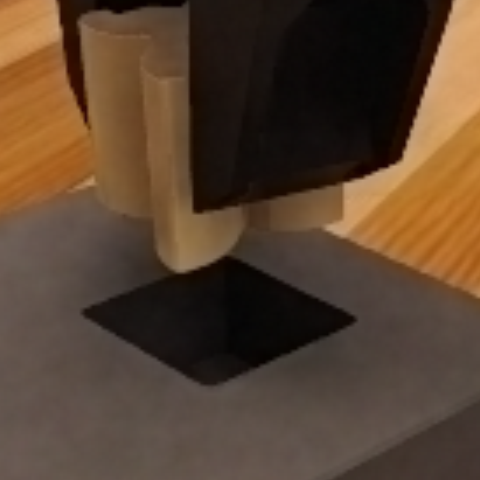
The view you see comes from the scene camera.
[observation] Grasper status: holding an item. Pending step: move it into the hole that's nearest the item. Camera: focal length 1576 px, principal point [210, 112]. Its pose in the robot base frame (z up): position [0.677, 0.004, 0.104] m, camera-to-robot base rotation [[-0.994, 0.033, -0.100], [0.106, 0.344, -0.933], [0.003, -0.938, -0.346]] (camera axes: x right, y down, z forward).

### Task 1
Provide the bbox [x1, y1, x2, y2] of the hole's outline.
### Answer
[74, 253, 363, 389]

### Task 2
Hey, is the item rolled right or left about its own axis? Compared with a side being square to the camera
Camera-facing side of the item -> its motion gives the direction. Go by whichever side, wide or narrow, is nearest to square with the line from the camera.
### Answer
right

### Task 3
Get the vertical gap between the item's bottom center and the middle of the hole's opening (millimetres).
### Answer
14 mm

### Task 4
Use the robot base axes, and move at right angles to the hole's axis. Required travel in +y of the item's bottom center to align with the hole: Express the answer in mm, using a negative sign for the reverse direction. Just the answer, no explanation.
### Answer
3

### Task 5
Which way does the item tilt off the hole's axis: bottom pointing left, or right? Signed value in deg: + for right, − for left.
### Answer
4

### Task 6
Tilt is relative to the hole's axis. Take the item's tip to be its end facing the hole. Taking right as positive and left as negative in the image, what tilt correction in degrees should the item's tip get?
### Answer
-4°

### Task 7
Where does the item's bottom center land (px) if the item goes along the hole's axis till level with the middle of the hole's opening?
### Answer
[217, 303]

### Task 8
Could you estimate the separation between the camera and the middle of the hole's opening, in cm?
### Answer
20.4 cm

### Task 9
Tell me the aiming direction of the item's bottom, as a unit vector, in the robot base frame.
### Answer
[-0.07, -0.08, -0.99]

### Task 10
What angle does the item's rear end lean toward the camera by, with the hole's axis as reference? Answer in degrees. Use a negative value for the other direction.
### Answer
5

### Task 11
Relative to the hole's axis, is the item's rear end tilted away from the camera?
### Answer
no

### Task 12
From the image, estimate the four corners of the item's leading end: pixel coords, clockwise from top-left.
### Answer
[92, 196], [254, 148], [349, 220], [175, 276]

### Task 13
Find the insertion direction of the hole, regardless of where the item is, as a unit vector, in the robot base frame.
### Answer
[0.00, 0.00, -1.00]

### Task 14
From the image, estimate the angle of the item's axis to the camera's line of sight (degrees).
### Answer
61 deg

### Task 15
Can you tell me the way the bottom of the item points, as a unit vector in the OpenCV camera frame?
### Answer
[0.06, 0.90, 0.43]

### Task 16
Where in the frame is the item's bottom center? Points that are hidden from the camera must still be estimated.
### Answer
[217, 208]

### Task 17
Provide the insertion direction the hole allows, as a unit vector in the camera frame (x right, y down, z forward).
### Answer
[0.00, 0.94, 0.35]

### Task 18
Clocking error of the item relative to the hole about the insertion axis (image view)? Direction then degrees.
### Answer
CW 13 deg

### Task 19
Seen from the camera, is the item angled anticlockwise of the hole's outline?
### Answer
No

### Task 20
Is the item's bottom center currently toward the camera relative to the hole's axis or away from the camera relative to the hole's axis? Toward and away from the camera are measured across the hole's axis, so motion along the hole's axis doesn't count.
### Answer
away

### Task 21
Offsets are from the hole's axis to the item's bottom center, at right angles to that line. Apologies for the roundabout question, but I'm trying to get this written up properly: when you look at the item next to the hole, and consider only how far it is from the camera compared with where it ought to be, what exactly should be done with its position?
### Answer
Move it closer to the camera

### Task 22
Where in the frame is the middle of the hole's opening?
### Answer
[218, 315]
